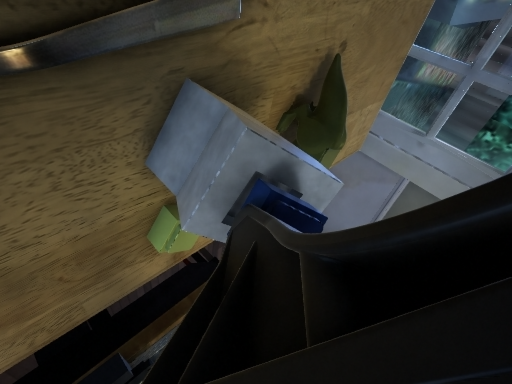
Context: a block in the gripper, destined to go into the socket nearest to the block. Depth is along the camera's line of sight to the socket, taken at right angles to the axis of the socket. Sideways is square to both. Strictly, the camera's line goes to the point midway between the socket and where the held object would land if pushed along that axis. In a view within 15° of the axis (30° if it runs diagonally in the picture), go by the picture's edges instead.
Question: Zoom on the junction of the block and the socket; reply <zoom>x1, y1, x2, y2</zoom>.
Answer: <zoom>190, 130, 350, 290</zoom>
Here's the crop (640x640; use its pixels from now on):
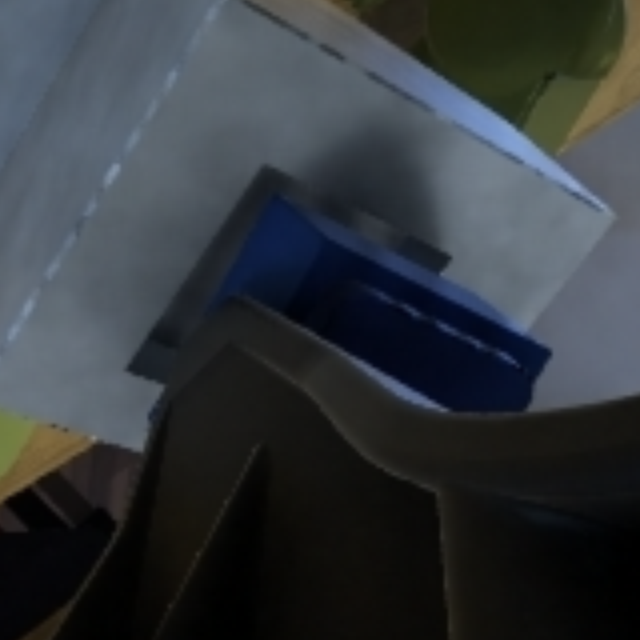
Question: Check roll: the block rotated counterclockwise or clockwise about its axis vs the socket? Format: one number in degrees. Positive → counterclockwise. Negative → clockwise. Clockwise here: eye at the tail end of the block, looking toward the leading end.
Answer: +0.5
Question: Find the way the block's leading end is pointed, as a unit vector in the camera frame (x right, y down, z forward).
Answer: [-0.27, -0.30, 0.92]
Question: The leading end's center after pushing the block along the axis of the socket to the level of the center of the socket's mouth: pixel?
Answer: [293, 316]
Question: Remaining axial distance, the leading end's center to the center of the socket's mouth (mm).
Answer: 8.8 mm
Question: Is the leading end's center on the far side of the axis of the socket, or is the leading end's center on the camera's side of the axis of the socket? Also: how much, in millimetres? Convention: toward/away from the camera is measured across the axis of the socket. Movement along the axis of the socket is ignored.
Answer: 0.6 mm to the far side
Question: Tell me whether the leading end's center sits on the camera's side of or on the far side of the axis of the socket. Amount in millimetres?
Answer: 0.6 mm to the far side
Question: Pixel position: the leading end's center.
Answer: [316, 355]
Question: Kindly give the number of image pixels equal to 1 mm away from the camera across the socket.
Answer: 5.8
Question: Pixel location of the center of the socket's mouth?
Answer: [293, 312]
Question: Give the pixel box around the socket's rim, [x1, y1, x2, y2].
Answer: [123, 162, 453, 437]
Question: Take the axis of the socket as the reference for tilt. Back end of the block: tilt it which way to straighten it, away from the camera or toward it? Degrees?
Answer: Away from the camera, 13.5°
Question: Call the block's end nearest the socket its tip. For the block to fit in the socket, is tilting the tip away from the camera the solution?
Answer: No
